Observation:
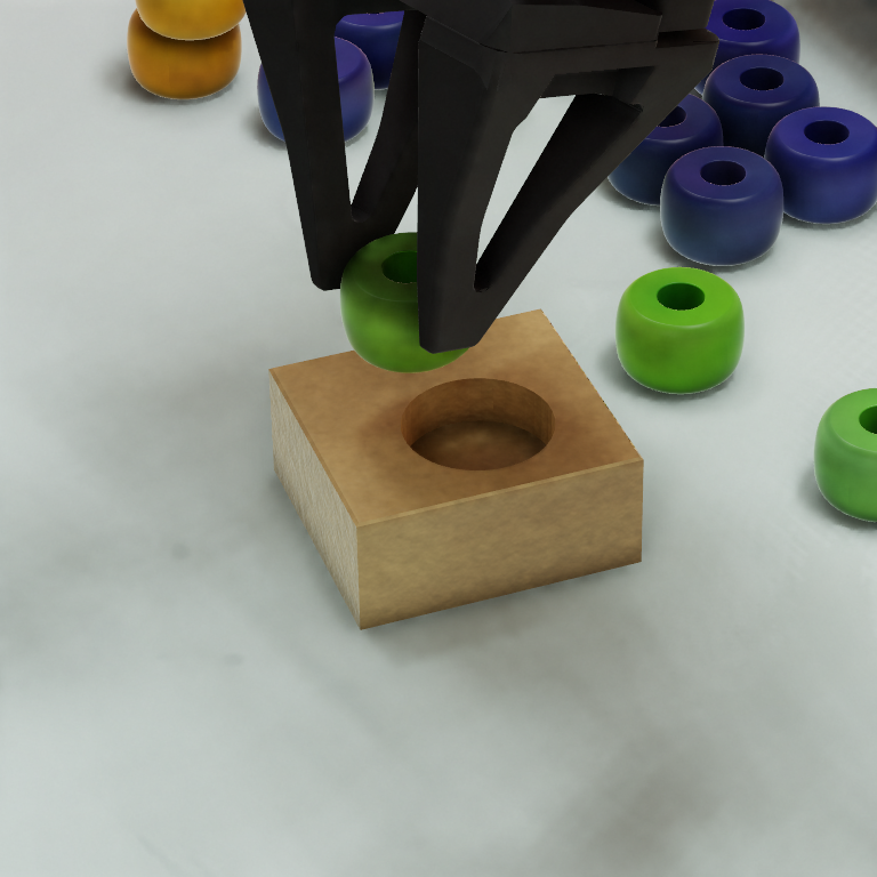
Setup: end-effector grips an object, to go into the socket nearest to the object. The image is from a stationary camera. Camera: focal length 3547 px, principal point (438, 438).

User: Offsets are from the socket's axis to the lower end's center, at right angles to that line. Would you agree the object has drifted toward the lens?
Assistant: No
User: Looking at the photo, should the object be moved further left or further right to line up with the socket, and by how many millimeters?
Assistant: Further right, 12.9 mm
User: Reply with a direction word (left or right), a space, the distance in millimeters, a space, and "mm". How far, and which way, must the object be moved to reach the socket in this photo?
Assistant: right 12.9 mm
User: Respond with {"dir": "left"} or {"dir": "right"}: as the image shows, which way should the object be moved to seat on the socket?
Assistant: {"dir": "right"}
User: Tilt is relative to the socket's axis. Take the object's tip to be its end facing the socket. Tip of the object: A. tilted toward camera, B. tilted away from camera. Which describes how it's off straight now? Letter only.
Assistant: B
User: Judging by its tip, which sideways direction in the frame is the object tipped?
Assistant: Right
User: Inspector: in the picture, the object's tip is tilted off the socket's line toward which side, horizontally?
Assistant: Right
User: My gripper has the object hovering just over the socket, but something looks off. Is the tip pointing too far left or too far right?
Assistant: Too far right.
